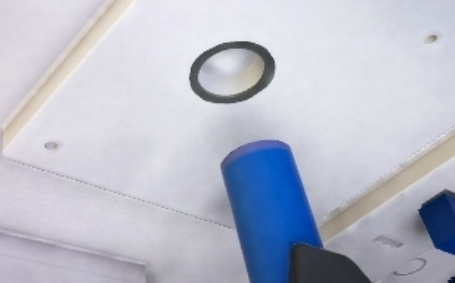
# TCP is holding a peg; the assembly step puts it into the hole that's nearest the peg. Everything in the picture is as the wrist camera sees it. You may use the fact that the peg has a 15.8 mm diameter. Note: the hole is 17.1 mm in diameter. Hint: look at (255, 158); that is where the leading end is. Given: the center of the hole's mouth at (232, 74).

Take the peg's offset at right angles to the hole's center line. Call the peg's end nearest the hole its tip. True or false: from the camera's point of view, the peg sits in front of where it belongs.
True
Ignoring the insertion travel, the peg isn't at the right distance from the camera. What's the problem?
It's too close to the camera.
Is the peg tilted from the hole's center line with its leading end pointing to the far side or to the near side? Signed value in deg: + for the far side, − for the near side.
-9.2
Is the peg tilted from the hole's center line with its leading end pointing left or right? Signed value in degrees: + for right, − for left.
-1.0
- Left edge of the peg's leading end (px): (220, 168)
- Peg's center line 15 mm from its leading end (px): (274, 221)
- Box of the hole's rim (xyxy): [198, 48, 265, 97]
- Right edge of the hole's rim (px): (265, 65)
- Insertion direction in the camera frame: [-0.20, -0.74, 0.64]
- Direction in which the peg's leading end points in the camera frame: [-0.24, -0.83, 0.51]
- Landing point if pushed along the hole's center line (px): (229, 63)
